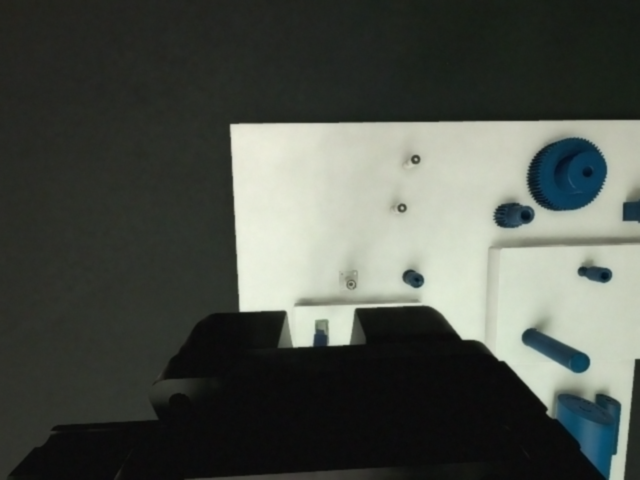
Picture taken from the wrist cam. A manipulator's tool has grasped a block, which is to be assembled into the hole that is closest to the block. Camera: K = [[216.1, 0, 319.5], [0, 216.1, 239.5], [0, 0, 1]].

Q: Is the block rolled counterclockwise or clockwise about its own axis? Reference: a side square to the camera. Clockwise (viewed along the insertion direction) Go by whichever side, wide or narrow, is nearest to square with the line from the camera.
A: Clockwise
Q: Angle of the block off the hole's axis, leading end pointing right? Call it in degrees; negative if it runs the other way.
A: 0
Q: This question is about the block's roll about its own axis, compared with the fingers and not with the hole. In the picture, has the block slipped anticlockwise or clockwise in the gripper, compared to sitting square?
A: clockwise
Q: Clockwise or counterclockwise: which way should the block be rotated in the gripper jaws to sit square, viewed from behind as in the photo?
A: Counterclockwise
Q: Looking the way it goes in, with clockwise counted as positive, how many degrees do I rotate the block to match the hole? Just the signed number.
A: -8
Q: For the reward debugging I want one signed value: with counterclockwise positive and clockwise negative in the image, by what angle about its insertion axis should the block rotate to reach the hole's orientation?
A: 8°
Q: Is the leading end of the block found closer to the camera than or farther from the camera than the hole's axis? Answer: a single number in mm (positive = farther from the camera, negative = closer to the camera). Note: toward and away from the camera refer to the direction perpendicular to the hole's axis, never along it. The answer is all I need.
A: -8.9
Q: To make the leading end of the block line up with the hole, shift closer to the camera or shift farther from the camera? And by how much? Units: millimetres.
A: Farther, 8.9 mm
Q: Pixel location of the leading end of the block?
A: (318, 341)
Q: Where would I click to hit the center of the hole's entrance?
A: (322, 332)
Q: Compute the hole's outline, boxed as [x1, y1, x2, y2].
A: [317, 321, 326, 342]
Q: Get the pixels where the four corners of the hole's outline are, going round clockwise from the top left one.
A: (317, 322), (326, 321), (326, 342), (318, 342)
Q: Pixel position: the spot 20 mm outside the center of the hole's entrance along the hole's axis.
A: (323, 344)
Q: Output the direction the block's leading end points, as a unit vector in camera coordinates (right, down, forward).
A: [-0.02, -0.06, 1.00]
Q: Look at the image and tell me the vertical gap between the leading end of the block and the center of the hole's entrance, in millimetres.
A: 29.8 mm
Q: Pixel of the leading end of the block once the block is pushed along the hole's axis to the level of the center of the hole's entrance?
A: (317, 323)
